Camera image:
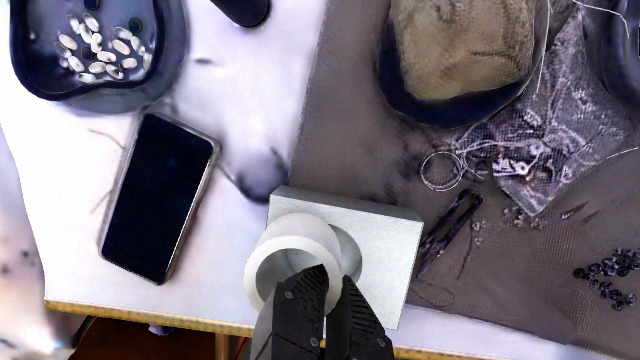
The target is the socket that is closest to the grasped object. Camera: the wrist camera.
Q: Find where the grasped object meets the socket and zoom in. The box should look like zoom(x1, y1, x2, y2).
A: zoom(200, 170, 390, 360)
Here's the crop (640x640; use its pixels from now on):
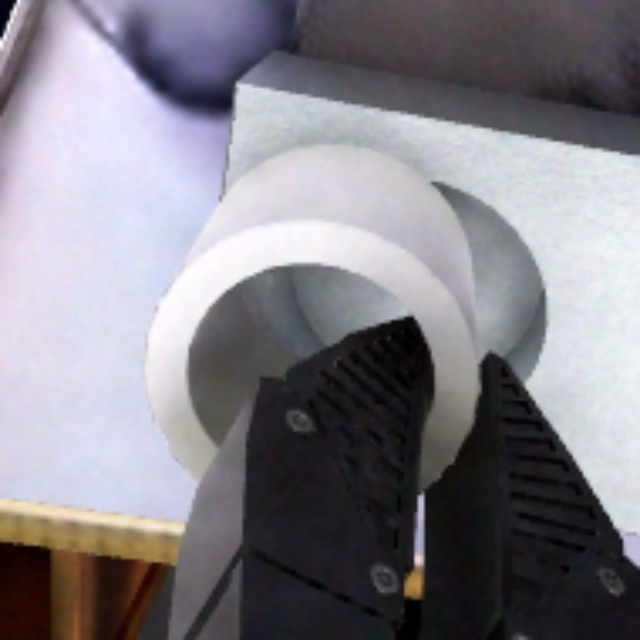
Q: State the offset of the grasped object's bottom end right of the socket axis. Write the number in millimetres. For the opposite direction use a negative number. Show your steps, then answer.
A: Leading end at (335, 273), socket at (406, 311)
Gap along the axis ≈ 7.3 mm
Pushed straight in, it lands at (341, 261)
Its miss has a component of 77.5 px left
Scale that way ≈ 4.11 px/mm
Offset = 77.5 / 4.11 = 18.9 mm
=> -18.9
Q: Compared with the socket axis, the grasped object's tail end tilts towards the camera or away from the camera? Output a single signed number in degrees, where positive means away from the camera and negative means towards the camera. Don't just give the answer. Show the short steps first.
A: If it were straight, the grasped object would be seen about 26° from end-on
It's seen about 26° from end-on
Its tail end leans 26 - 26 = 0°
=> 0
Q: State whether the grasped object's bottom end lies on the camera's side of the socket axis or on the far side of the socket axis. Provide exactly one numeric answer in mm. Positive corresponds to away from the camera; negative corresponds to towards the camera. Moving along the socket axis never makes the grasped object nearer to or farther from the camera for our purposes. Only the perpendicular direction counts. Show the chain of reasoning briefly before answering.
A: Leading end at (335, 273), socket at (406, 311)
Gap along the axis ≈ 7.3 mm
Pushed straight in, it lands at (341, 261)
Its miss has a component of 28.3 px towards the camera
Scale that way ≈ 3.81 px/mm
Offset = 28.3 / 3.81 = 7.4 mm
=> -7.4
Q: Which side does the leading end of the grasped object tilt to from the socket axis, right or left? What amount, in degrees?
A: 4 degrees left
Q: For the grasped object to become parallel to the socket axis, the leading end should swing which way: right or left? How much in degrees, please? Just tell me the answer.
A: 4 degrees right
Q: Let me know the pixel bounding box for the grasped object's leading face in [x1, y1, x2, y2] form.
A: [201, 143, 472, 396]
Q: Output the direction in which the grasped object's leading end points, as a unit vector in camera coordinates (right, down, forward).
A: [0.04, -0.20, 0.98]
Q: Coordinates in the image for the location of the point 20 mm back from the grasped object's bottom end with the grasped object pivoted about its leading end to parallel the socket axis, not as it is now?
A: (320, 312)
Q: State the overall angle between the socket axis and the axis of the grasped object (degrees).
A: 4
